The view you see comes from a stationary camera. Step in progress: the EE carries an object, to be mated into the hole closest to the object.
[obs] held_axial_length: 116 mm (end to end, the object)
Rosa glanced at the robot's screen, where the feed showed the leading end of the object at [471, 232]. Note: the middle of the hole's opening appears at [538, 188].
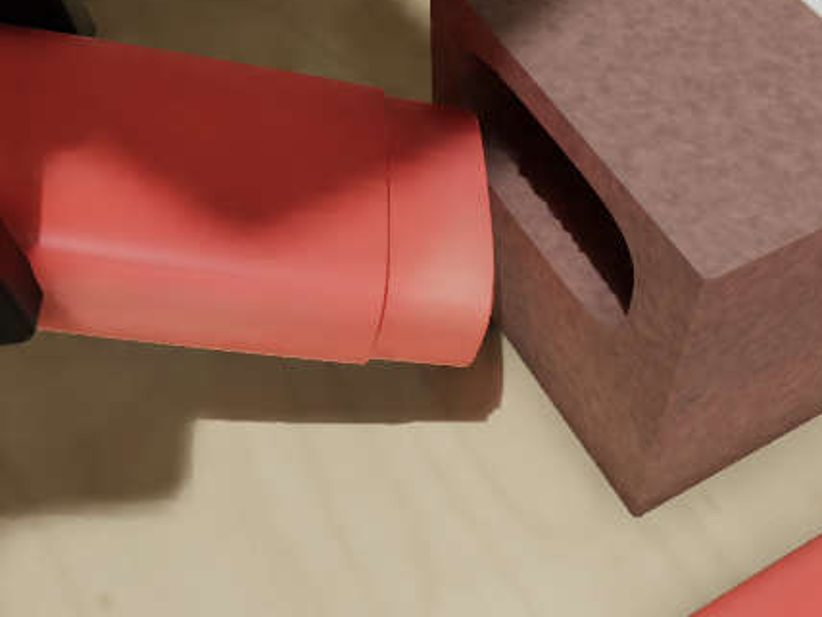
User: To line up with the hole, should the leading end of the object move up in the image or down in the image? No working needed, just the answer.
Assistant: Up
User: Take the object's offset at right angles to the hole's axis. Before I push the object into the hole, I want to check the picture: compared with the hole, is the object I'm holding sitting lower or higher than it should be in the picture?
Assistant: lower
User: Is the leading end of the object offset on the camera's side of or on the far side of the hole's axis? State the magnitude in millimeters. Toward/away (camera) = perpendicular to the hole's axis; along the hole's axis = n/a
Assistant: 6.3 mm to the far side
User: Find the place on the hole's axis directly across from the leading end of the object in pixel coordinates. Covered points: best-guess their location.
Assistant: [480, 211]
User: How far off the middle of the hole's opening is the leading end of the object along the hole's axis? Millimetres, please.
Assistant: 9.2 mm
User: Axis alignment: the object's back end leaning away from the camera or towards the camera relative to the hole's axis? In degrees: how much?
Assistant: 5° away
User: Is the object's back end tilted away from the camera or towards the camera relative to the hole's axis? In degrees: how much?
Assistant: 5° away
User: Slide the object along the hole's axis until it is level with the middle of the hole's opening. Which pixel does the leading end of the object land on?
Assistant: [528, 210]
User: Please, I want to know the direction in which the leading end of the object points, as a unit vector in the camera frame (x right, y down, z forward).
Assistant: [0.93, 0.11, 0.36]
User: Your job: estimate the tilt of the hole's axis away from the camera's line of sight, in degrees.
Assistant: 67
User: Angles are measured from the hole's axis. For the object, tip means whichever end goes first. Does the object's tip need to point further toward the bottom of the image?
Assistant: No
